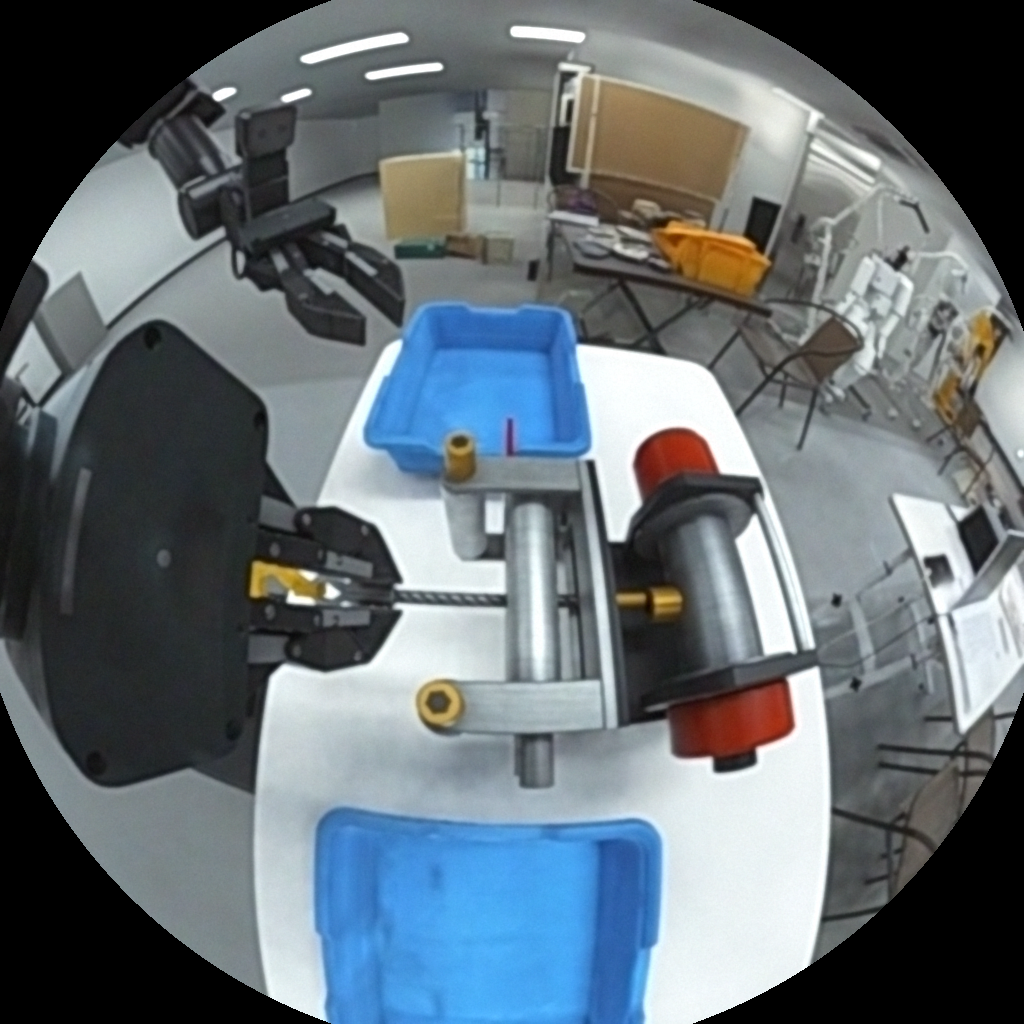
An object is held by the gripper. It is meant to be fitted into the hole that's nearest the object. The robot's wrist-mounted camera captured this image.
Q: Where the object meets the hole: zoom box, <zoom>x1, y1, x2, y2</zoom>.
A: <zoom>590, 540, 690, 640</zoom>
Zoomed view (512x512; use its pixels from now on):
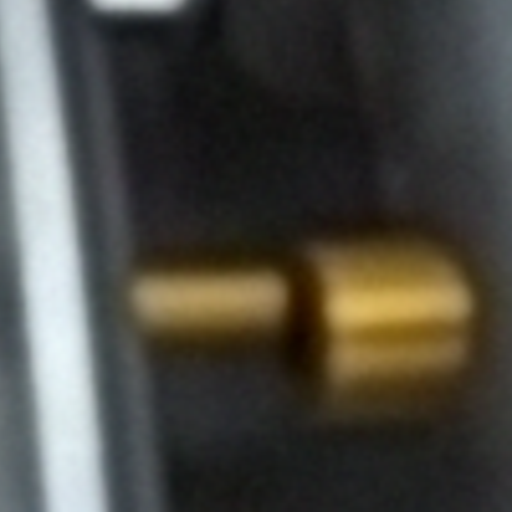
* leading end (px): (275, 304)
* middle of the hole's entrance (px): (297, 335)
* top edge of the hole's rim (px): (297, 293)
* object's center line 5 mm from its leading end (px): (235, 305)
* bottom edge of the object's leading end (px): (275, 339)
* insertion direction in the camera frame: [1.00, 0.02, 0.03]
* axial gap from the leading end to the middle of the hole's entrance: 1.0 mm
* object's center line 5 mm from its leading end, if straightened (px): (234, 306)
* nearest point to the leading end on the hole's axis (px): (290, 335)
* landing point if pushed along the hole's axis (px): (283, 304)
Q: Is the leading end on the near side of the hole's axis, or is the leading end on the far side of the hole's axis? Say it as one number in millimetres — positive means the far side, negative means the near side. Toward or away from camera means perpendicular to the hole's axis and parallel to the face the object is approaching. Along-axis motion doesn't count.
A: 4.3
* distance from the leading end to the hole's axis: 5.6 mm
